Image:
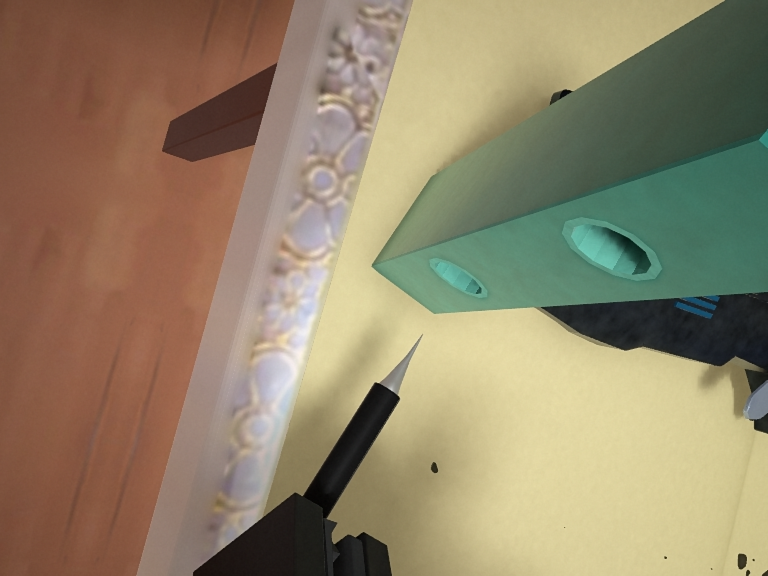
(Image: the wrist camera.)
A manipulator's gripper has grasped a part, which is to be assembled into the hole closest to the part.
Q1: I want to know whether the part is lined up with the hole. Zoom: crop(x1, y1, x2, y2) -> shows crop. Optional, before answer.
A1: crop(290, 200, 580, 490)
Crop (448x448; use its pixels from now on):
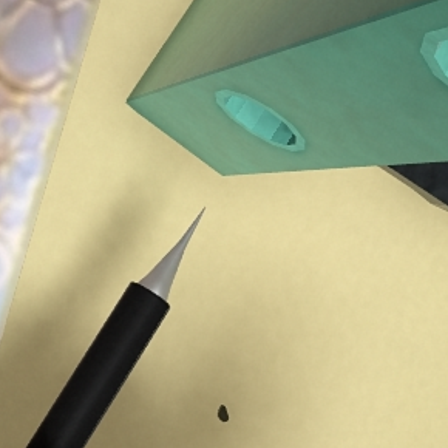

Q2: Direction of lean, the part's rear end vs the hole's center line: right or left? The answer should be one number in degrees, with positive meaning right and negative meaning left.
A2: 0

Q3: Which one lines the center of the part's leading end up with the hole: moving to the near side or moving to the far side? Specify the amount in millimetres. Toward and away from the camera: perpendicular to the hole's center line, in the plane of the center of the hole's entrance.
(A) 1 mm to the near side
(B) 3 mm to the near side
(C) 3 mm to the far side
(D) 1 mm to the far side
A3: C

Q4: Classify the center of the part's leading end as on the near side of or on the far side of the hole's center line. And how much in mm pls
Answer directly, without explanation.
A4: near side, 3 mm

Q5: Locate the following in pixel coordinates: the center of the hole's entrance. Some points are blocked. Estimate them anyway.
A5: (259, 121)

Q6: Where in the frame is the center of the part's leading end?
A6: (205, 206)

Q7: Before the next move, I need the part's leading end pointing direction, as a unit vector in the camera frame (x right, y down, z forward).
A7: [0.53, -0.81, 0.23]

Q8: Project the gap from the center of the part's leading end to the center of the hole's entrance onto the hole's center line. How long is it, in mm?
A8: 15 mm

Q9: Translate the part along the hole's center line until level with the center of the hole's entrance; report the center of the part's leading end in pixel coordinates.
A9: (263, 115)

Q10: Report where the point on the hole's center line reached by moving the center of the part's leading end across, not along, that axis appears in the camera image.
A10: (203, 210)
